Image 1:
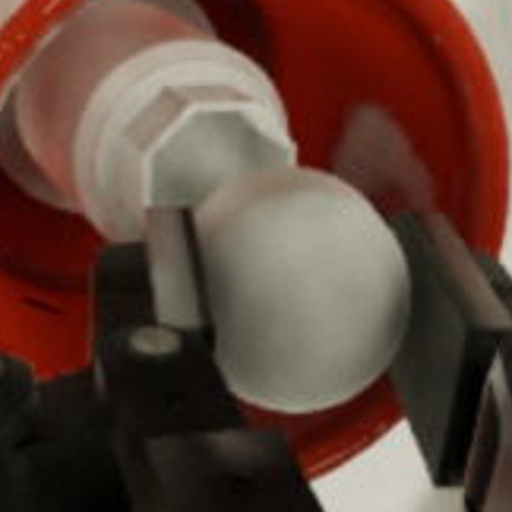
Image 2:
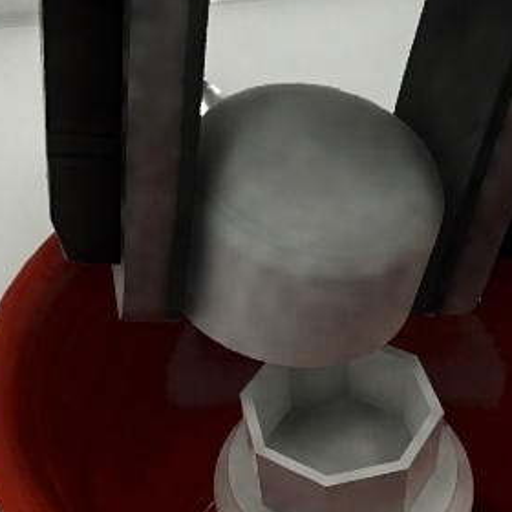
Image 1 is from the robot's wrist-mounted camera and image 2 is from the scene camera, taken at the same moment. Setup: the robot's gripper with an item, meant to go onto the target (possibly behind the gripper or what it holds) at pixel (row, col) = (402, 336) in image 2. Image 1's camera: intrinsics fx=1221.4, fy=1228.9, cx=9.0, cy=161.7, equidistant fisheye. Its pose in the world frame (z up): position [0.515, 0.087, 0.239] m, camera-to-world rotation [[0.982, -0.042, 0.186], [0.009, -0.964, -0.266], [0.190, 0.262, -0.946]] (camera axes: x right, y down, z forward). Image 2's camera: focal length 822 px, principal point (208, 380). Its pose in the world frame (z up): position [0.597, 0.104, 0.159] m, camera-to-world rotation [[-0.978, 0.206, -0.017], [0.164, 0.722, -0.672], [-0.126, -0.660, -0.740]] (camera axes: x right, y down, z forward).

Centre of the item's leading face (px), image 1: (284, 280)
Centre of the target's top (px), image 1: (221, 183)
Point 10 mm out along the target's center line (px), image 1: (246, 202)
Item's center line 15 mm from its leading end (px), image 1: (304, 305)
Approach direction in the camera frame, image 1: [-0.19, -0.26, 0.95]
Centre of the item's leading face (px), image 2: (286, 261)
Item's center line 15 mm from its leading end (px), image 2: (316, 165)
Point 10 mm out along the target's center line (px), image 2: (336, 349)
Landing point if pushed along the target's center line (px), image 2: (293, 358)
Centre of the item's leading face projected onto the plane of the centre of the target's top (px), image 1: (239, 240)
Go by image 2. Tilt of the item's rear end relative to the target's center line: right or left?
Right
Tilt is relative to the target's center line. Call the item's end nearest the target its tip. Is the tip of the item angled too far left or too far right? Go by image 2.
Too far left
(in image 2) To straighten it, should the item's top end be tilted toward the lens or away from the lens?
Away from the lens, 6 degrees.
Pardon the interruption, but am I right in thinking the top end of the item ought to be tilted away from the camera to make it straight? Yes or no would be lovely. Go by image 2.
Yes
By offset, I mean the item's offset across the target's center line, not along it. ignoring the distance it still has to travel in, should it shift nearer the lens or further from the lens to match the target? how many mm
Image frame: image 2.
nearer the lens, 8 mm
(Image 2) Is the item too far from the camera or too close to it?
Too far from the camera, by 8 mm.
